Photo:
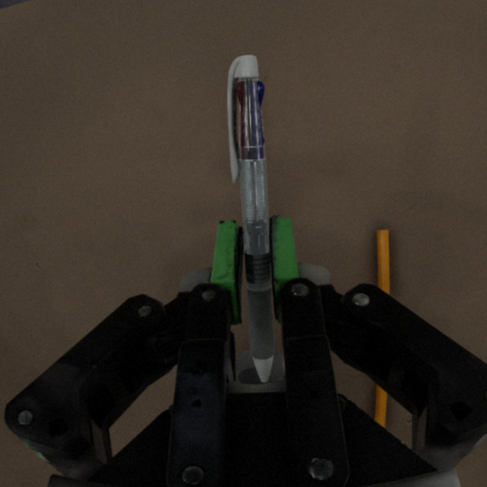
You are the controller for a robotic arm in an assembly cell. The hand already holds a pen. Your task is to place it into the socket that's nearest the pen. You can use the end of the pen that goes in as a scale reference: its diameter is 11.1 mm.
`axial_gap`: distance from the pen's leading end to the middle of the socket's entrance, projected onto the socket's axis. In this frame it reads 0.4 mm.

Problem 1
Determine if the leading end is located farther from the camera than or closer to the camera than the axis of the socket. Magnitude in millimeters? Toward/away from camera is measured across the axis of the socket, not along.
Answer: closer, 4.4 mm
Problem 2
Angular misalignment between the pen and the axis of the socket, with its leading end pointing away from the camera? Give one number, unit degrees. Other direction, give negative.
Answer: +1
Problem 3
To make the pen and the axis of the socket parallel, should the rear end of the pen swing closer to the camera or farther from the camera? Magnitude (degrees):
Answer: farther, 1°
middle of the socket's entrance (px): (254, 376)
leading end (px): (264, 380)
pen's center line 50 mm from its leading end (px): (259, 287)
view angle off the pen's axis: 52°
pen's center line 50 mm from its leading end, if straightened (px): (258, 285)
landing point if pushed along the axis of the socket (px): (264, 381)
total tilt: 1°
